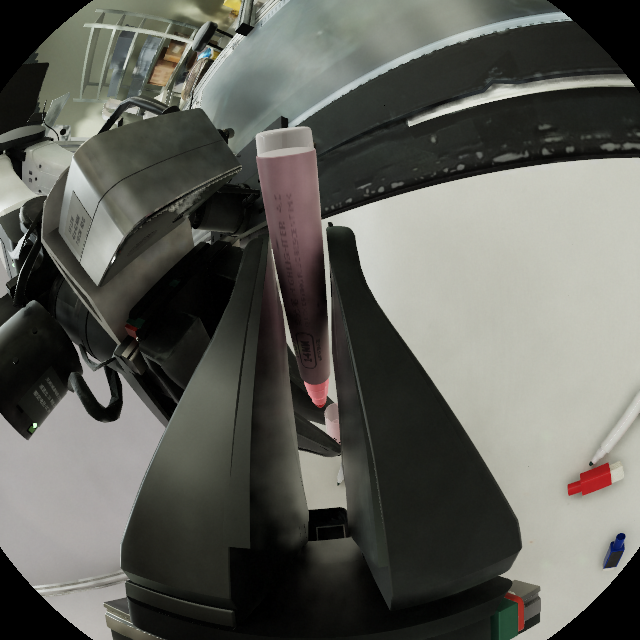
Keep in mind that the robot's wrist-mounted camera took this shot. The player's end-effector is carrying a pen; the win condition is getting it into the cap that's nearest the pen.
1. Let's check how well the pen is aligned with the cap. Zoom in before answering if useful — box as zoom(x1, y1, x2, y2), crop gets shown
zoom(260, 370, 380, 490)
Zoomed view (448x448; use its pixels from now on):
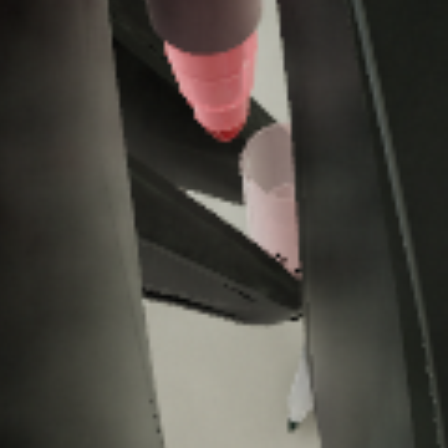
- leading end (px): (224, 135)
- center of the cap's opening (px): (287, 161)
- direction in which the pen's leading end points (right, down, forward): [0.07, 0.72, 0.69]
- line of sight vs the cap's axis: 26°
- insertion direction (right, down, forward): [0.07, 0.72, 0.69]
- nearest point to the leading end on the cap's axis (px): (283, 94)
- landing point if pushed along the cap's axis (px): (234, 198)
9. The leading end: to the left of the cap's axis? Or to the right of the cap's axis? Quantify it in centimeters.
left, 0.76 cm
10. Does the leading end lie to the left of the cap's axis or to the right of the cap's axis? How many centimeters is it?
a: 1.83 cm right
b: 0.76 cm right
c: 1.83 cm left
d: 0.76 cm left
d
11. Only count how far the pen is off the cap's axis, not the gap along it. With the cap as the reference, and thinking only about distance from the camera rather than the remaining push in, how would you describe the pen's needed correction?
Further from the camera
